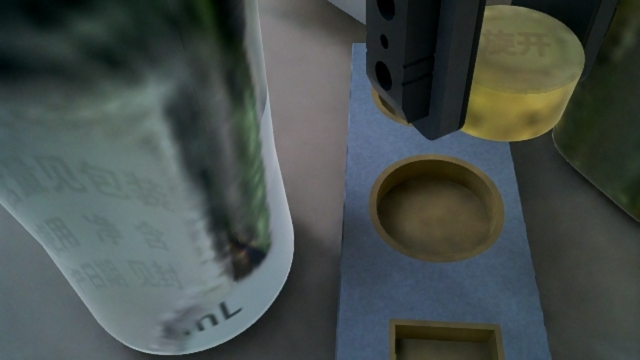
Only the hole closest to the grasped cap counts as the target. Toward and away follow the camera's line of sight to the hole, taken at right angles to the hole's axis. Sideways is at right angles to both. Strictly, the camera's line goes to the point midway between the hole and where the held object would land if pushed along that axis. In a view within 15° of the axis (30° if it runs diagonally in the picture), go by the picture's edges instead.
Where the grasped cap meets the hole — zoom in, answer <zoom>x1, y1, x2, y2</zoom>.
<zoom>280, 20, 580, 320</zoom>
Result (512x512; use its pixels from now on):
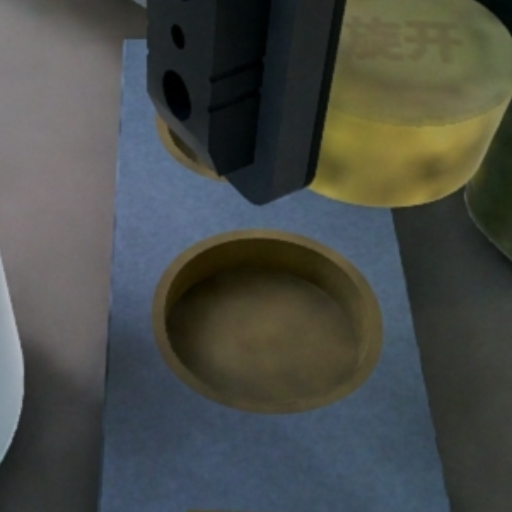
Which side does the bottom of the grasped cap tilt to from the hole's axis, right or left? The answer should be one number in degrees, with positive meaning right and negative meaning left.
-2
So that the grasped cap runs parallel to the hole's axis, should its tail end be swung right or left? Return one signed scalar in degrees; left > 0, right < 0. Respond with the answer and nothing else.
2
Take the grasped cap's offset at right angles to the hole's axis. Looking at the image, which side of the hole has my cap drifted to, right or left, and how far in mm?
Right, 7.2 mm
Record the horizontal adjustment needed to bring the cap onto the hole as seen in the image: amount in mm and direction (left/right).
7.2 mm left
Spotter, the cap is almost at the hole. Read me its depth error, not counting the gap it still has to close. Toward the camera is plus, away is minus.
-8.7 mm
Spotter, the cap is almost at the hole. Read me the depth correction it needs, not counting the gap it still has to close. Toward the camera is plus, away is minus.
+8.7 mm
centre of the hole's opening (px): (265, 315)
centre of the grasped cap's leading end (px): (366, 129)
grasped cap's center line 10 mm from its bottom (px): (387, 72)
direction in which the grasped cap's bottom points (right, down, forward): [0.01, 0.59, 0.81]
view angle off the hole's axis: 36°
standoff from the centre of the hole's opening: 35.4 mm
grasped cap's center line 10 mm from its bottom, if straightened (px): (384, 70)
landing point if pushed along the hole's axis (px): (320, 285)
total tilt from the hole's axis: 3°
